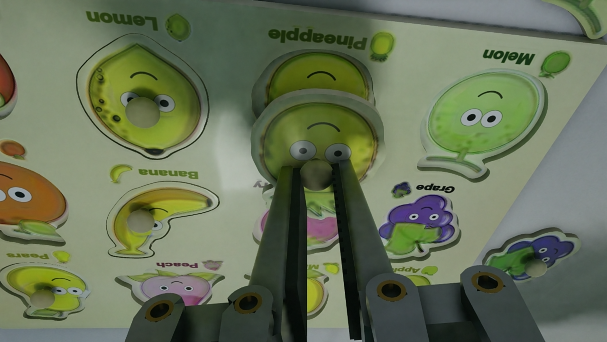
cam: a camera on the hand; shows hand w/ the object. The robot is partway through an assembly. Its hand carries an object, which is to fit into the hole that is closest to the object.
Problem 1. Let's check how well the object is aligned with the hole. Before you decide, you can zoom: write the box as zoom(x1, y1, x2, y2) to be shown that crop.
zoom(190, 0, 440, 250)
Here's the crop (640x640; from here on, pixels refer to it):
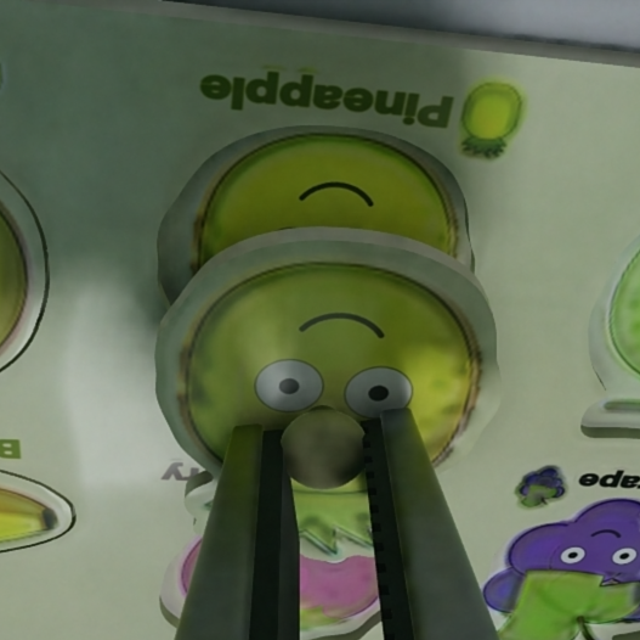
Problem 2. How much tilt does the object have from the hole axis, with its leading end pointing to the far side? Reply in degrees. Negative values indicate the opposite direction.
-1
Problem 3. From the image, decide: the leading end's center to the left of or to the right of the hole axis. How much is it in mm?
0.2 mm right
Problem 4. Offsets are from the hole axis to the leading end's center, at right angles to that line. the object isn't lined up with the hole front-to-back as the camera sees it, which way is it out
back, away from the camera
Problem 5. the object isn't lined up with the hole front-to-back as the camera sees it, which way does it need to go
forward, toward the camera
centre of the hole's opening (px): [311, 309]
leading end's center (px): [324, 409]
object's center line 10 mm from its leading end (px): [327, 455]
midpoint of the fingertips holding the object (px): [329, 489]
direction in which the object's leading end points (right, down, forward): [-0.01, -0.68, 0.73]
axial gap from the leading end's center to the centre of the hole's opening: 23.1 mm
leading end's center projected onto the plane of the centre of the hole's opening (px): [313, 320]
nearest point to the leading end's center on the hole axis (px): [321, 397]
